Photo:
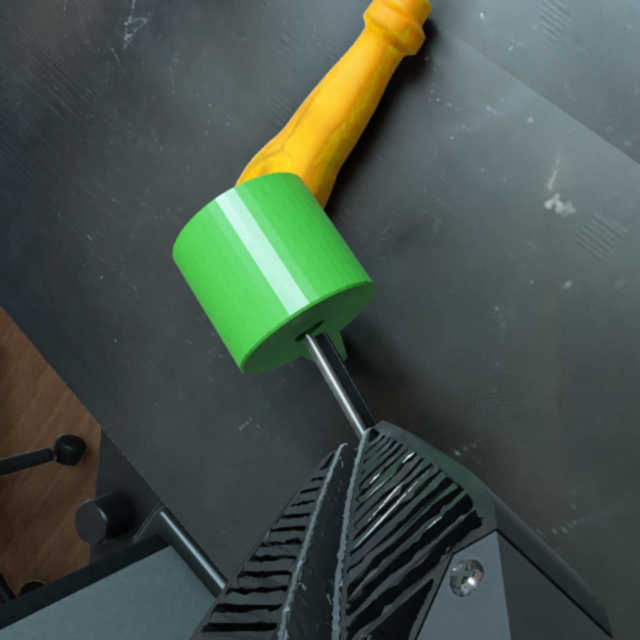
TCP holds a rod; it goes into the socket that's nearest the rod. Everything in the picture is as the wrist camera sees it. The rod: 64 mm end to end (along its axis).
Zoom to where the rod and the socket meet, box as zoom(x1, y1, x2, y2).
zoom(240, 230, 420, 410)
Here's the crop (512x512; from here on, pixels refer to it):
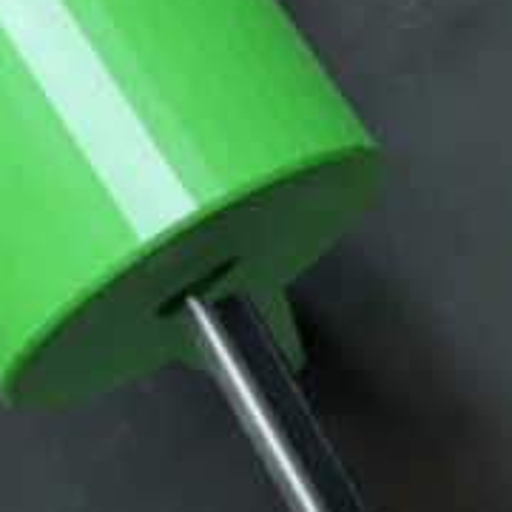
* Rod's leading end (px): (205, 290)
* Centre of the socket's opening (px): (199, 288)
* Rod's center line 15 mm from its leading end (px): (304, 465)
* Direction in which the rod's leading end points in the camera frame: [-0.48, -0.84, 0.24]
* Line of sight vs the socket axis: 76°
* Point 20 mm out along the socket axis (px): (337, 500)
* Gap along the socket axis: 2.6 mm
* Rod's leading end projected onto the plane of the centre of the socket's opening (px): (186, 261)
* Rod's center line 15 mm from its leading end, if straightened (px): (314, 458)
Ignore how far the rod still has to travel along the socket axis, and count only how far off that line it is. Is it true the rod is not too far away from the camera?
Yes
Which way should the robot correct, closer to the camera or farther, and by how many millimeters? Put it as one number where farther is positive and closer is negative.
+9.2 mm
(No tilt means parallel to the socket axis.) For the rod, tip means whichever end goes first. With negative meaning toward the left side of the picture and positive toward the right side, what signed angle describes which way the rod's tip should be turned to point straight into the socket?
-3°
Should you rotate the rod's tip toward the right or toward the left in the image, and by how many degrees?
Toward the left, 3°
